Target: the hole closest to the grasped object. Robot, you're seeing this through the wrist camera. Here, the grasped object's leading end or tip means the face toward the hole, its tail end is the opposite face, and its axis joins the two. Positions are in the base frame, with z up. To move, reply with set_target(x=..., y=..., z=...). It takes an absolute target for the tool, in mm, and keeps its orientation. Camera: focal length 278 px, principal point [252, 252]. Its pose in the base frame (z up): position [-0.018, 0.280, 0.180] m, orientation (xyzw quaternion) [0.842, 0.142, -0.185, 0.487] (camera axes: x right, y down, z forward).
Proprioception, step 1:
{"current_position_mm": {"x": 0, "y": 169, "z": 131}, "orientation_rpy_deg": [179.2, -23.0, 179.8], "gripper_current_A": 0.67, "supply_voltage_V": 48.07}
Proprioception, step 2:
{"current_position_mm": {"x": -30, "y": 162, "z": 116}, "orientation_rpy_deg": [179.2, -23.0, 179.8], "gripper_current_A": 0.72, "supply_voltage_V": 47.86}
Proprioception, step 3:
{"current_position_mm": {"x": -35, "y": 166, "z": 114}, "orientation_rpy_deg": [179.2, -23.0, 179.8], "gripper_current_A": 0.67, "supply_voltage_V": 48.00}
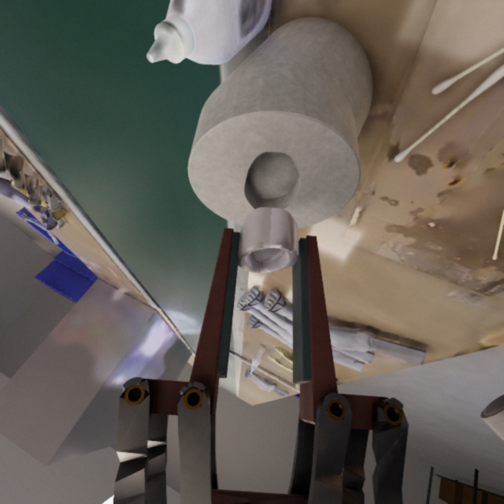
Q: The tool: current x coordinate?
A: -35
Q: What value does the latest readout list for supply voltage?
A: 48.00 V
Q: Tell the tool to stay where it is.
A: set_target(x=-35, y=166, z=114)
